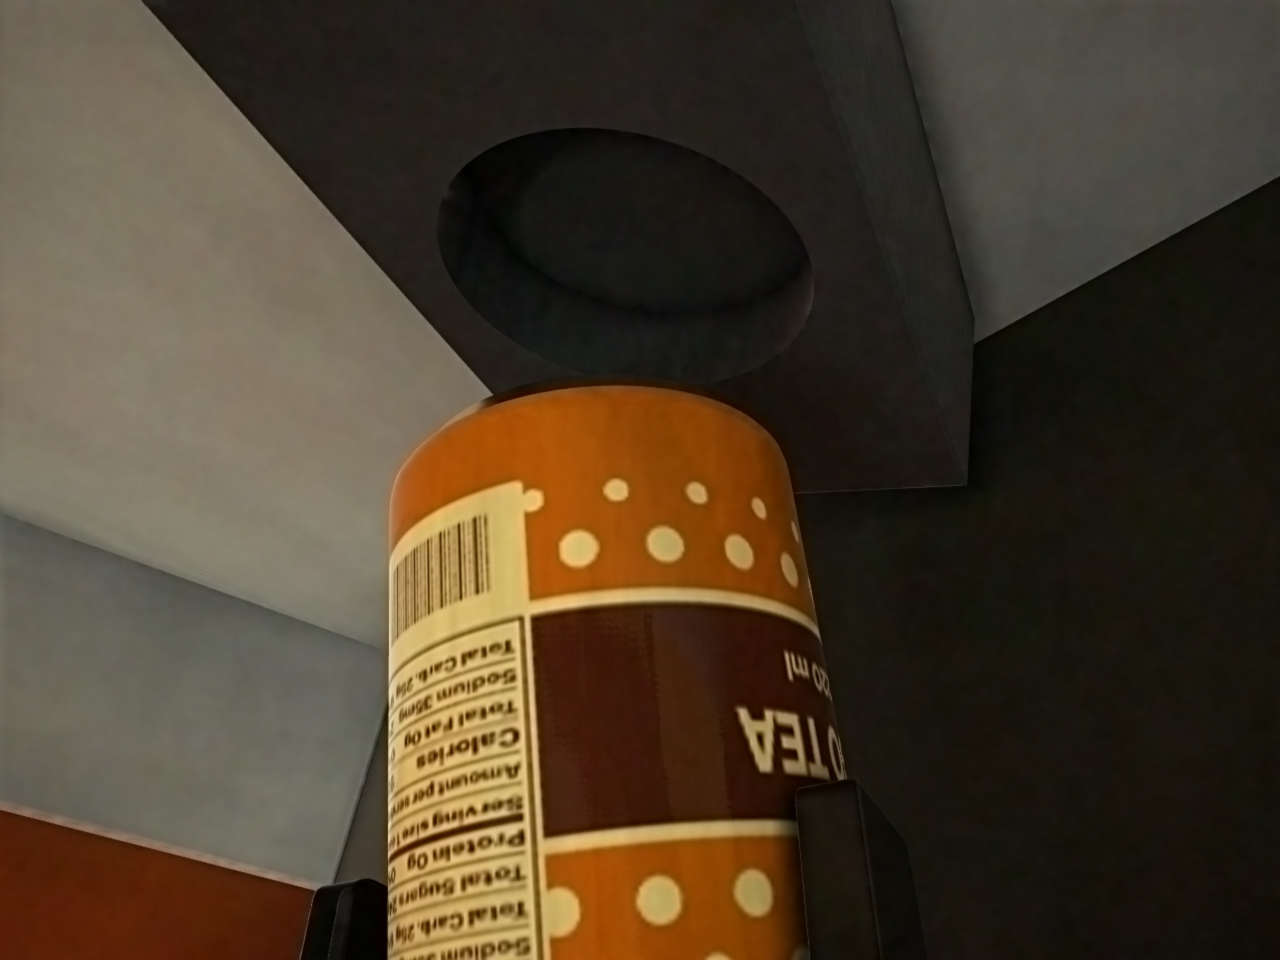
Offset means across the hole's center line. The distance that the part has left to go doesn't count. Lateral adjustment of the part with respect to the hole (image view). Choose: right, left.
Left
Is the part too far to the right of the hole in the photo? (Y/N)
Y
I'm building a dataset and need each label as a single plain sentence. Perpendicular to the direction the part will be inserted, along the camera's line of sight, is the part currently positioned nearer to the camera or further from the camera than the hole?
It is positioned further from the camera.
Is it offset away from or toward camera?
Away
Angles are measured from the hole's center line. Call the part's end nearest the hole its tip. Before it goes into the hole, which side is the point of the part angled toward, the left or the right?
It's angled toward the left.
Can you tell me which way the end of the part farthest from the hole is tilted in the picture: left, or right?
Right
